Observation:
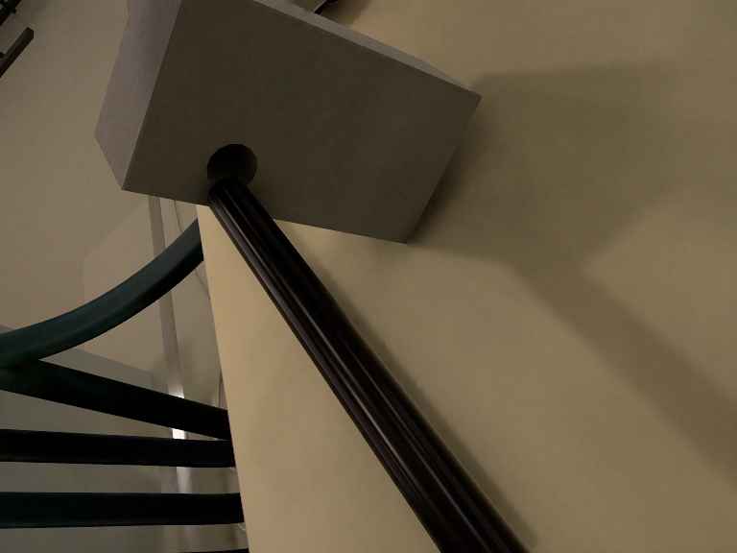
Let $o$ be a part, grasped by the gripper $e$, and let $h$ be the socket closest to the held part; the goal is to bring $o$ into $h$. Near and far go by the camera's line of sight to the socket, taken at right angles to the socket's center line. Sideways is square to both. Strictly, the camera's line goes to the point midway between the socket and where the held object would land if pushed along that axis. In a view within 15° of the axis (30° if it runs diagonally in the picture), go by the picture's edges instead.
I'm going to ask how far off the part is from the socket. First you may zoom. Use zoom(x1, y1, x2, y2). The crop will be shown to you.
zoom(130, 130, 320, 320)
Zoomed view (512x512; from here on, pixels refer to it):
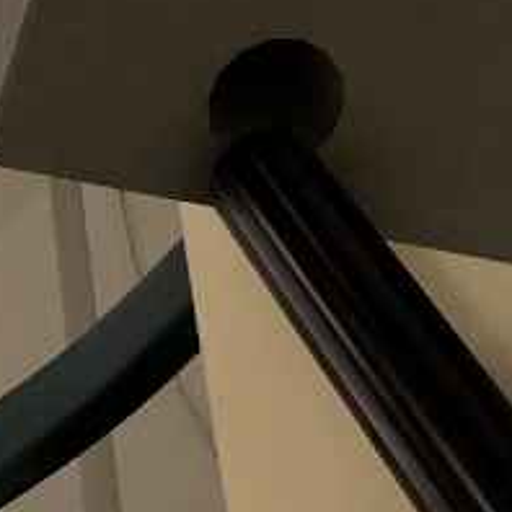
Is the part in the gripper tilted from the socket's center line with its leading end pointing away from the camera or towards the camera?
Towards
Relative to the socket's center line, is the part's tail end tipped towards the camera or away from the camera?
Away
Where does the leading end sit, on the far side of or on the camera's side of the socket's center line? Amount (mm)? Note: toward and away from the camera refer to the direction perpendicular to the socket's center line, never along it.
Far side, 5.6 mm
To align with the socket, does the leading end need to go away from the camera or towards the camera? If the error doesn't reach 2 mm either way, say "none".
Towards
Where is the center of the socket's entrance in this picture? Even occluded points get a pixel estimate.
[277, 104]
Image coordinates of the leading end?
[264, 179]
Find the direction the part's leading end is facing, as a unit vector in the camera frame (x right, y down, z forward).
[-0.50, -0.57, 0.65]
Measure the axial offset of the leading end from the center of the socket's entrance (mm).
0.9 mm
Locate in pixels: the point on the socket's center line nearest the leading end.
[280, 108]
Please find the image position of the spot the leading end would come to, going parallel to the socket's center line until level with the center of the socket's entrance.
[261, 175]
